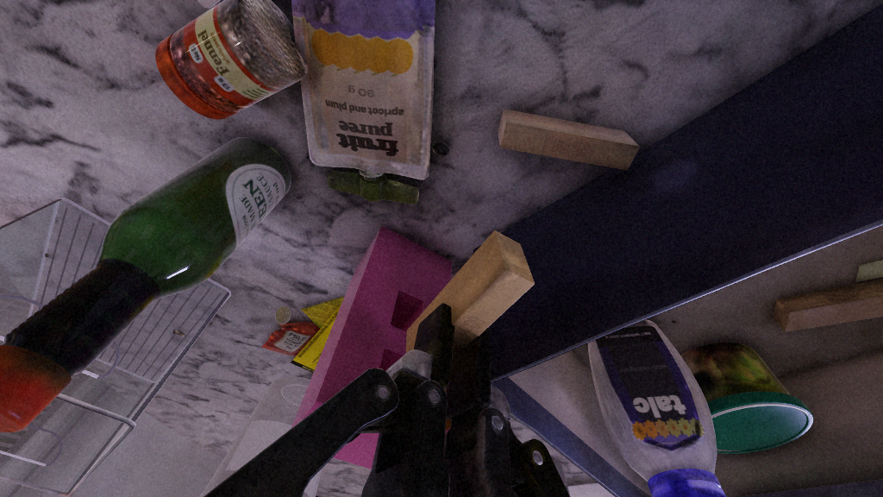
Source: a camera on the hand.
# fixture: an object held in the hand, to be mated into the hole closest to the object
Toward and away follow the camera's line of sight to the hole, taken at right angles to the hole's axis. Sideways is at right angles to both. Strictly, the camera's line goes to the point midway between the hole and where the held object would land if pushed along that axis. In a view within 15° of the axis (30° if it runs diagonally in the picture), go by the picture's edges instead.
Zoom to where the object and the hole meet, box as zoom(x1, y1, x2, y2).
zoom(300, 260, 520, 480)
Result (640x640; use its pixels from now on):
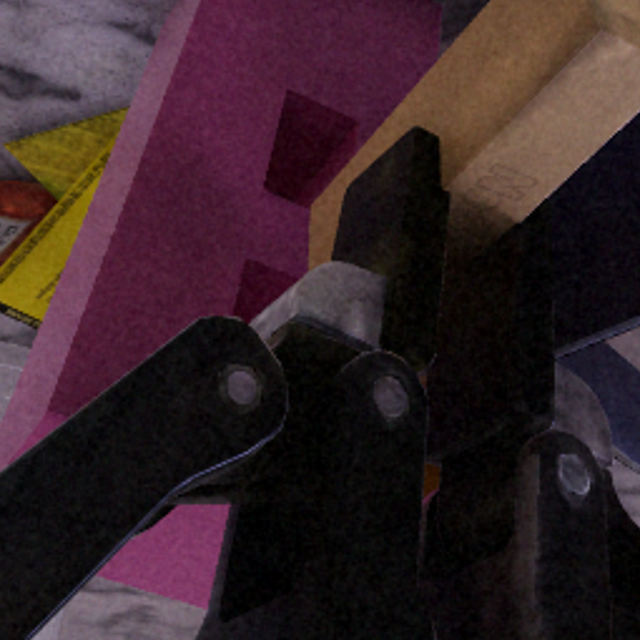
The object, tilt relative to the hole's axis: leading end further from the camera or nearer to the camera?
nearer
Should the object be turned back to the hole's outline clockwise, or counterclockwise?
clockwise
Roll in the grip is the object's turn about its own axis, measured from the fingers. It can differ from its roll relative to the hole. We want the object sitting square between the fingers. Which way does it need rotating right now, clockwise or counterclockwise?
It needs rotating clockwise, by 6°.
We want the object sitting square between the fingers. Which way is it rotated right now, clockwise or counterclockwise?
Right now it's rotated counterclockwise, by 6°.
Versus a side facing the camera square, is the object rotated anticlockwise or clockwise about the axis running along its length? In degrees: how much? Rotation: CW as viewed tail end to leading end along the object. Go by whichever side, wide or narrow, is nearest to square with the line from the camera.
anticlockwise, 35 degrees
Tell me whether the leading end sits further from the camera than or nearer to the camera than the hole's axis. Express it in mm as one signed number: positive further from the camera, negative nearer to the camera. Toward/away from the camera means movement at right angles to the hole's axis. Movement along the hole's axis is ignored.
+3
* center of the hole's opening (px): (276, 343)
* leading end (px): (343, 276)
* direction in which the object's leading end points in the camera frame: [-0.54, 0.68, 0.50]
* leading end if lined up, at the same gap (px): (332, 286)
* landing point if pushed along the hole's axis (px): (288, 333)
